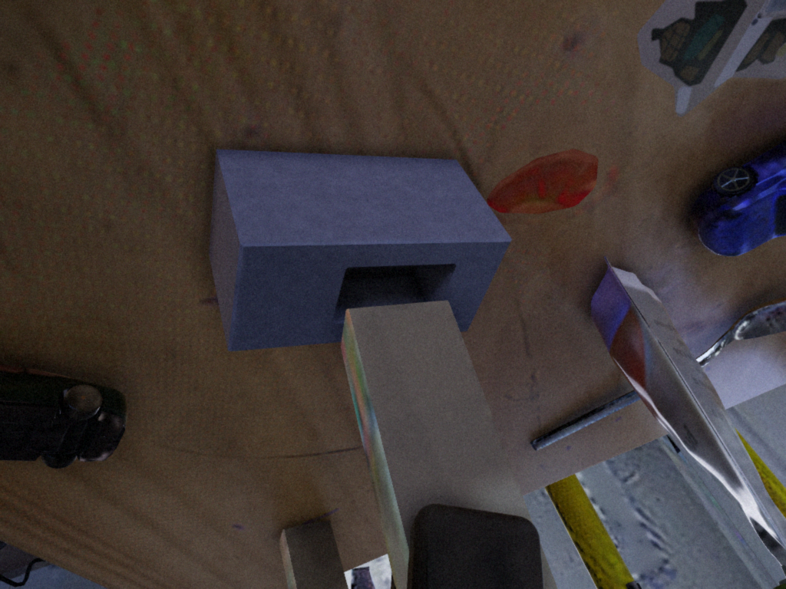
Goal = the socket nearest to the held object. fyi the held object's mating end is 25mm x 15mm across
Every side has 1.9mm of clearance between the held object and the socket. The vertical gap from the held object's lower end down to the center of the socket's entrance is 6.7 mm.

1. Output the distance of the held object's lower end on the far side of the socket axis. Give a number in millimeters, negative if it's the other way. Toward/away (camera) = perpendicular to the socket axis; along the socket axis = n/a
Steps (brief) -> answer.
Leading end at [393, 323], socket at [394, 294]
Gap along the axis ≈ 6.7 mm
Pushed straight in, it lands at [384, 303]
Its miss has a component of 4.6 px away from the camera
Scale that way ≈ 2.59 px/mm
Offset = 4.6 / 2.59 = 1.8 mm
Answer: 1.8
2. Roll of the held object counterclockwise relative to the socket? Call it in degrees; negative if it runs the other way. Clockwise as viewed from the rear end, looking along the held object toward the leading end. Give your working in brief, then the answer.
Across its leading end, its midline runs from [342, 327] to [442, 318]
Matched to the socket, that would run from [343, 323] to [440, 322]
So it's rolled about 7° counterclockwise
Answer: 7
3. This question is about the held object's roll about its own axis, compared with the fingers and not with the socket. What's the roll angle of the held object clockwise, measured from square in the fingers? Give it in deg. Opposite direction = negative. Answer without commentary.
-1
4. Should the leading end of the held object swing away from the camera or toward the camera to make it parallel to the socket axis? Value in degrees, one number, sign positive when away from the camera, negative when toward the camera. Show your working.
Leading end at [393, 323]
30 mm back along its center line: [425, 435]
If it were straight, that would be at [439, 427]
The difference has a component of 2.2 px away from the camera
At about 2.22 px/mm, that's 2.2 / 2.22 = 1.0 mm
Its rear end leans asin(1.0 / 30) = 2° that way, so its leading end points toward the camera
Answer: 2
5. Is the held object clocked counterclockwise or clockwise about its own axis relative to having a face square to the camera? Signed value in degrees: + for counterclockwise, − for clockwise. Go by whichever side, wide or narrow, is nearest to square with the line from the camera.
-18
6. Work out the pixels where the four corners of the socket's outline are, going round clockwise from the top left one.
[346, 267], [457, 263], [434, 316], [331, 324]
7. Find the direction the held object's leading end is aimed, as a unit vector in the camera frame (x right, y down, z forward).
[-0.23, -0.76, 0.61]
